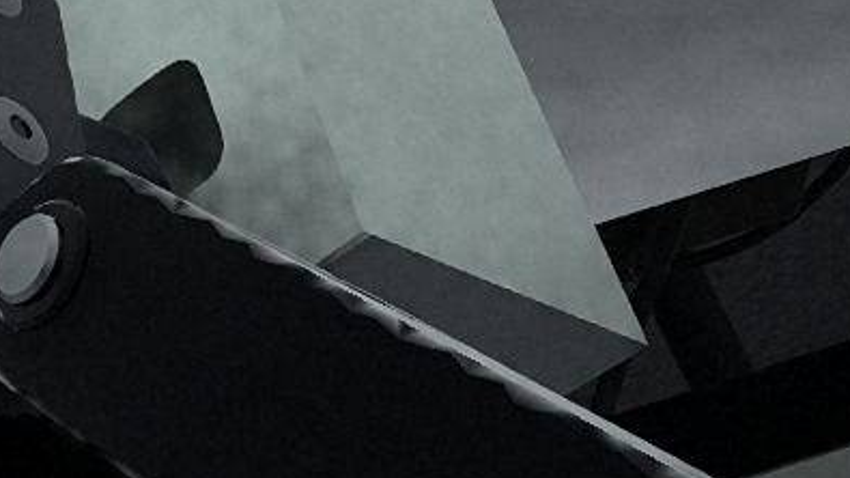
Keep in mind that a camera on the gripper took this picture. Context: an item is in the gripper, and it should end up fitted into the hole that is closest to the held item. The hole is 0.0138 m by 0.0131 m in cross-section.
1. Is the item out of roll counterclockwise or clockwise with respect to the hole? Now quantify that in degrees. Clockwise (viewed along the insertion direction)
counterclockwise, 9.4 degrees
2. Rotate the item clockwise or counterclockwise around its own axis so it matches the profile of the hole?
clockwise
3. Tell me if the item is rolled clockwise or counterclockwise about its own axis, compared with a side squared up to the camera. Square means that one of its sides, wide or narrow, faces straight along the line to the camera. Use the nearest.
clockwise
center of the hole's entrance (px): x=155, y=144
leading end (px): x=130, y=196
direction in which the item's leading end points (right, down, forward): [0.69, 0.21, 0.69]
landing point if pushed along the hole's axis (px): x=140, y=199
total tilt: 1.5 degrees
